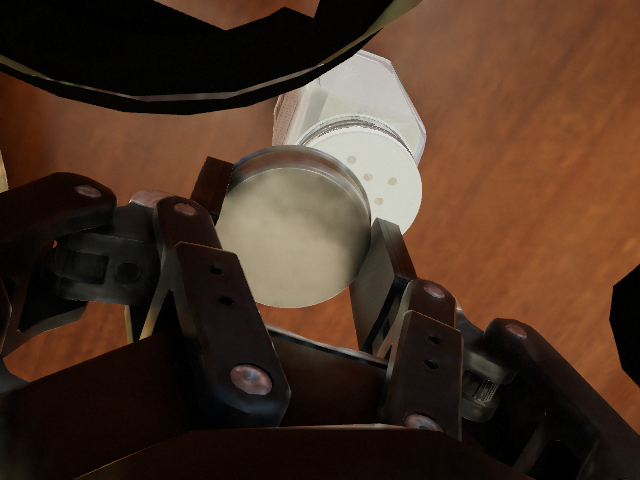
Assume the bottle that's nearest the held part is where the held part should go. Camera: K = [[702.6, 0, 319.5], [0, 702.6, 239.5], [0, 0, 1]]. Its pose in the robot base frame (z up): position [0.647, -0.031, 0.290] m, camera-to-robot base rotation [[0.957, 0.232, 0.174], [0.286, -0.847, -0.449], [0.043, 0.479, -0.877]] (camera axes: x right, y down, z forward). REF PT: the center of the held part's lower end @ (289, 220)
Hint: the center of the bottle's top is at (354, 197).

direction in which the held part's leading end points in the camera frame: [-0.02, -0.47, 0.88]
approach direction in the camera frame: [-0.04, -0.48, 0.88]
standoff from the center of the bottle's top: 13 mm
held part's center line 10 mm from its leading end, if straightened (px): (290, 237)
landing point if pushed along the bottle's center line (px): (289, 200)
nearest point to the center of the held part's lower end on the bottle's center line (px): (358, 216)
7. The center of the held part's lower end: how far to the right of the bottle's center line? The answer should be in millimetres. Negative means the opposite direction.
-19
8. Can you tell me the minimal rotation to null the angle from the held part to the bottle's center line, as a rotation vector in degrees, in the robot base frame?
[0, 1, 0]
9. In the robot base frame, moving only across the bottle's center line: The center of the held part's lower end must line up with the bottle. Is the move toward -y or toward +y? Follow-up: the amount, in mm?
6 mm +y
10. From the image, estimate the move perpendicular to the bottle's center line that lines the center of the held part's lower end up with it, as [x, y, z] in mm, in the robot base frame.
[18.1, 6.1, 0.0]
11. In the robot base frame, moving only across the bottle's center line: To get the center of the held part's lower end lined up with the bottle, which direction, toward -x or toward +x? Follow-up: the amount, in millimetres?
18 mm +x
